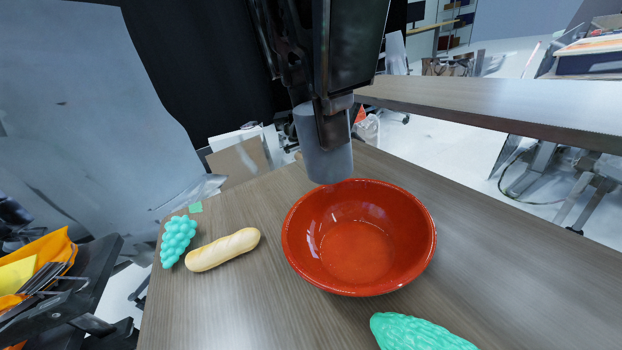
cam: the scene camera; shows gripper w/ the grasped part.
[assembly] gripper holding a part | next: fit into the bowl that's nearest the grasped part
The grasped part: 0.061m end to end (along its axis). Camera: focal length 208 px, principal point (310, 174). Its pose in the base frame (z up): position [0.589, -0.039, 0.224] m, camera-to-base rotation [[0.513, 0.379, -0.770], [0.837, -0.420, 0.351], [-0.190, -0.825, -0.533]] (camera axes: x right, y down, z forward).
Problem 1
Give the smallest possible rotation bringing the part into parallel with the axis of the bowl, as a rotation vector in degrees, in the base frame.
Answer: [0, 0, 0]
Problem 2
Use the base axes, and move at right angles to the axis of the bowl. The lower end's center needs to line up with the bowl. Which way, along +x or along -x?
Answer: +x
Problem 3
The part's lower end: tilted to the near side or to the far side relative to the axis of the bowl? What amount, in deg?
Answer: 0 degrees
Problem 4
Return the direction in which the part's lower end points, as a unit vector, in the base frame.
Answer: [-0.01, -0.01, -1.00]
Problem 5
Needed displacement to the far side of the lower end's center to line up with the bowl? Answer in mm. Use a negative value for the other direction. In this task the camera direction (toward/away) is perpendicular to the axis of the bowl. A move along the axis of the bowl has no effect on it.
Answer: 3
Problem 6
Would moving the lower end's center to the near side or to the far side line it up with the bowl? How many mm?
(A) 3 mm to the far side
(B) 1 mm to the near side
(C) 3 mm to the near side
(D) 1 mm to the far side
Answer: A
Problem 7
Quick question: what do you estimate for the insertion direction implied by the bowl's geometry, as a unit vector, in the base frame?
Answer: [0.00, 0.00, -1.00]
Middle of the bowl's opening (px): (352, 219)
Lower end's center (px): (330, 171)
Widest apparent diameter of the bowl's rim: 144 px
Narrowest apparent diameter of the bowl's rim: 107 px
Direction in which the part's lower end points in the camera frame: [0.18, 0.83, 0.53]
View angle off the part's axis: 58 degrees
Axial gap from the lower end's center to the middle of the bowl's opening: 68 mm
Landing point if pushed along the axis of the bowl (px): (338, 222)
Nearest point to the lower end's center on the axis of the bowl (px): (345, 167)
